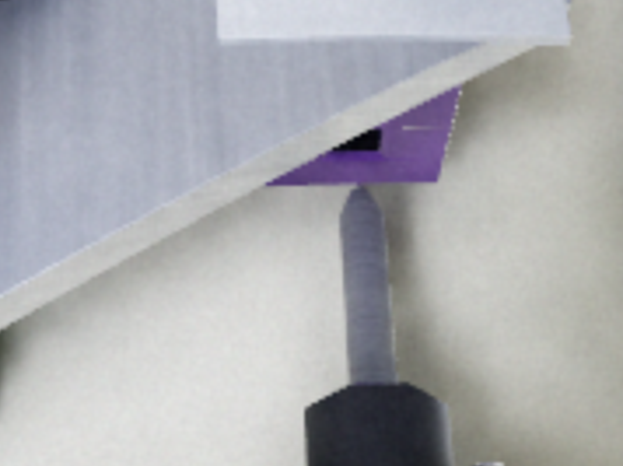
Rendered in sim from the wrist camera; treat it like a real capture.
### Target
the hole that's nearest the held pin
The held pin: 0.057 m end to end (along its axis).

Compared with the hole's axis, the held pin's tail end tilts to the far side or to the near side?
Near side
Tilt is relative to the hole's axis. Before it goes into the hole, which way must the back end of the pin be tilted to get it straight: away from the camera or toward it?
The back end must be tilted 12° away from the camera.
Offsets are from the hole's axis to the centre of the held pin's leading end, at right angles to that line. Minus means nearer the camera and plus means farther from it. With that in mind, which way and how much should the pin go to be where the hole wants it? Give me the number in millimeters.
+4.0 mm
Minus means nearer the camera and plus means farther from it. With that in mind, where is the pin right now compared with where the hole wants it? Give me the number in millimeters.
-4.0 mm
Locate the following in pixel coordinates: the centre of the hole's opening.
(355, 143)
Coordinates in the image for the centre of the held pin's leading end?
(359, 190)
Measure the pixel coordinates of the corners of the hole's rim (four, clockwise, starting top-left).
(329, 130), (383, 129), (380, 156), (328, 157)
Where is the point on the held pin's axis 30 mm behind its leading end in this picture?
(375, 424)
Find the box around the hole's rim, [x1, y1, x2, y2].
[328, 129, 383, 157]
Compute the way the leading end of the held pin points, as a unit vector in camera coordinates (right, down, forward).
[-0.01, -0.89, 0.45]
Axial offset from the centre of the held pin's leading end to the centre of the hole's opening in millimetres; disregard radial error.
8.4 mm
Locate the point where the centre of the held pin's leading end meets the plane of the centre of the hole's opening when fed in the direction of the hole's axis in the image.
(355, 126)
